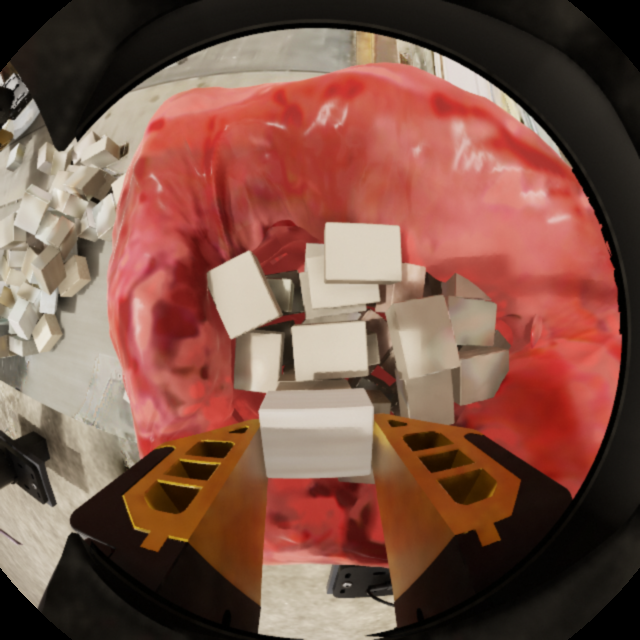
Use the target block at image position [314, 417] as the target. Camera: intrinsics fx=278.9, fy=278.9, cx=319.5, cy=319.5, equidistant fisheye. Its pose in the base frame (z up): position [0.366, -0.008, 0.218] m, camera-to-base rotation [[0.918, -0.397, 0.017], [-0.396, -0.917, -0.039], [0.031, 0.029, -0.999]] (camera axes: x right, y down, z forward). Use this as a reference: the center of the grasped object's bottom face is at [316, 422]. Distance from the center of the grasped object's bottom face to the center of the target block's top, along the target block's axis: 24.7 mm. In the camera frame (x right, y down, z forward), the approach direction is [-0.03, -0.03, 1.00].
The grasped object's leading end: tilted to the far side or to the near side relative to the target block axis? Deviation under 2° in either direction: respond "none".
near side

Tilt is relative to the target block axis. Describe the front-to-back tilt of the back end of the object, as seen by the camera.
Leaning away from the camera

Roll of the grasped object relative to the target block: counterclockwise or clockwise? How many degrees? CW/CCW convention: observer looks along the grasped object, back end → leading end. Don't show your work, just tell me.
1° clockwise

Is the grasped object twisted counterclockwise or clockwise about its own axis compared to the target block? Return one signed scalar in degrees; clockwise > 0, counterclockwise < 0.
1

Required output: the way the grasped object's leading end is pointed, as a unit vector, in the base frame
[0.04, 0.06, -1.00]

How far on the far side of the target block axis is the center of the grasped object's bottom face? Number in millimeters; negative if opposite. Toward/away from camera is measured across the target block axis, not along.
-7.5
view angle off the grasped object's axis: 27°
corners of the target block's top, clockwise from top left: [273, 390], [352, 387], [352, 440], [278, 443]

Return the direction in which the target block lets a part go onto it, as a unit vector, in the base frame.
[0.00, 0.00, -1.00]
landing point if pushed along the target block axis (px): [315, 402]

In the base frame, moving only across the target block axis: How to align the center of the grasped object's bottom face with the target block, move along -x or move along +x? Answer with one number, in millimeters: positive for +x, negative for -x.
-3.6
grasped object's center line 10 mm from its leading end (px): [317, 435]
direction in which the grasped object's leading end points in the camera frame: [-0.02, -0.10, 0.99]

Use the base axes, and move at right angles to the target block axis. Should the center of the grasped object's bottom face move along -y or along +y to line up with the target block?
-y
